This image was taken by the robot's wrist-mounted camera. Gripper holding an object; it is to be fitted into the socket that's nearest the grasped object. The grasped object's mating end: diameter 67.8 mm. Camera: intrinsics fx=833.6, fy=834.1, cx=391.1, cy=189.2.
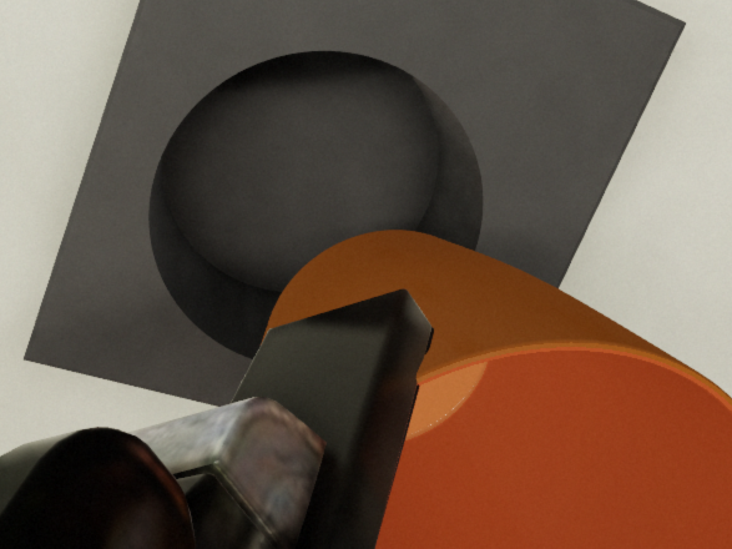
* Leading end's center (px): [383, 341]
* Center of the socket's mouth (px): [322, 219]
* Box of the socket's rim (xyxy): [149, 52, 482, 368]
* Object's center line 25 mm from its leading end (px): [412, 401]
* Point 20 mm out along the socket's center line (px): [334, 256]
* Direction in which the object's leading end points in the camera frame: [-0.22, -0.28, 0.93]
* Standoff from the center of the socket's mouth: 4 mm
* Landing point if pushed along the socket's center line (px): [380, 333]
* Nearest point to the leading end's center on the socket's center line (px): [324, 225]

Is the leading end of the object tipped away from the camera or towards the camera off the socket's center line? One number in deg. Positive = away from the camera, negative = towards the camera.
+1.1

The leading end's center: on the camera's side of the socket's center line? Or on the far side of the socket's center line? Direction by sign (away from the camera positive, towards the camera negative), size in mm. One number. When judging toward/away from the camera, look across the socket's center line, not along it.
+30

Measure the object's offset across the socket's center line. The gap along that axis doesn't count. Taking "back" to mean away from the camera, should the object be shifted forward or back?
forward

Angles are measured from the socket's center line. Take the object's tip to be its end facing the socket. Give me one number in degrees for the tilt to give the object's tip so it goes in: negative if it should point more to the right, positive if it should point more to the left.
-2.3°
